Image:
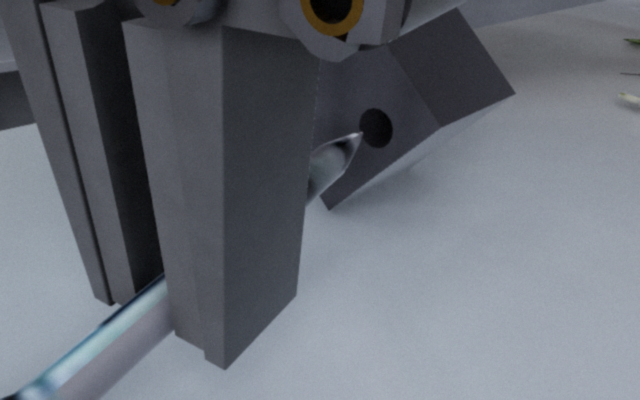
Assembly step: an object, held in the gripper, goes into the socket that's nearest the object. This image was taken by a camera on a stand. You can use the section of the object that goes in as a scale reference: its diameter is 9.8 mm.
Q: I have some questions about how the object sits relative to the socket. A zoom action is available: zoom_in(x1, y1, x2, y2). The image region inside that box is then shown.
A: zoom_in(290, 50, 430, 190)
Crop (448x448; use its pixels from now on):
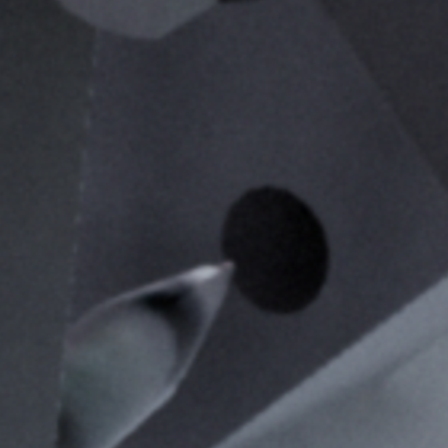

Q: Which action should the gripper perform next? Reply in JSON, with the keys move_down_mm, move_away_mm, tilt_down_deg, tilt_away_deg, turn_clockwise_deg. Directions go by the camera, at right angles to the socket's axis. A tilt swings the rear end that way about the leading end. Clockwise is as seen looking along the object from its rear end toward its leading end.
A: {"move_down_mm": 0.1, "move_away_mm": 0.3, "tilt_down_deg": -12, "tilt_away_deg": 4, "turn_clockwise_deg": 0}

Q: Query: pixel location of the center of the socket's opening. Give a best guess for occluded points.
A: [274, 251]

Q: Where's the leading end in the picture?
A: [230, 266]

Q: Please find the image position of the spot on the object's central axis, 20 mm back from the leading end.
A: [120, 361]

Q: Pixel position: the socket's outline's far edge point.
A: [226, 269]

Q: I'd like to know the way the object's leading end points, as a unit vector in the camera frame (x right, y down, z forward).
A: [0.52, -0.49, 0.70]

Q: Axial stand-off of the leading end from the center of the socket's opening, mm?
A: 7.3 mm

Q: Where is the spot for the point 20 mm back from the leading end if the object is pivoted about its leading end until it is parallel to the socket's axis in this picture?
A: [88, 321]

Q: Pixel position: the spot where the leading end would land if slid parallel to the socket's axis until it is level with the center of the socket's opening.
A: [276, 248]
